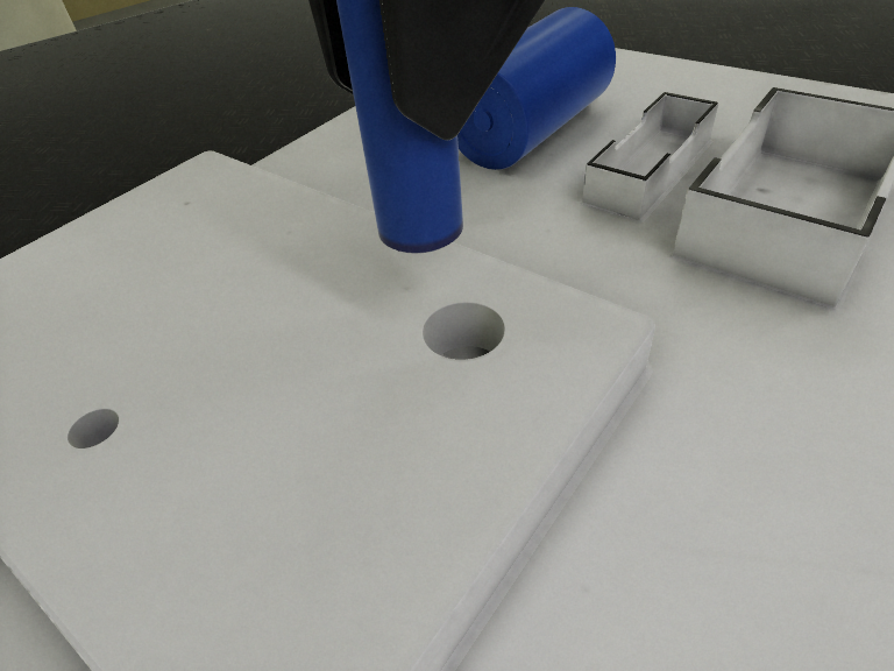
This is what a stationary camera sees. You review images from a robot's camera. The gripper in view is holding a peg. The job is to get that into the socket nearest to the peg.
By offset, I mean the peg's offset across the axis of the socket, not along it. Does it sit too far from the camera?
Yes.
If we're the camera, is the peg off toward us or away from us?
away from us
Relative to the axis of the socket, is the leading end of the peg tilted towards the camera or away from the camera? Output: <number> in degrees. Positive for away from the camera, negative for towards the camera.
-1.2
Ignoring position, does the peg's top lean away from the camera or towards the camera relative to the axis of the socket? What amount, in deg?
away, 1.2°
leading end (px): [421, 229]
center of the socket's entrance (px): [463, 329]
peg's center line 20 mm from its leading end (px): [408, 127]
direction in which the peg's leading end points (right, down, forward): [0.07, 0.73, 0.68]
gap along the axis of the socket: 22 mm
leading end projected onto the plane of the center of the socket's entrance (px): [432, 315]
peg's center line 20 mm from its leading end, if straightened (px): [408, 128]
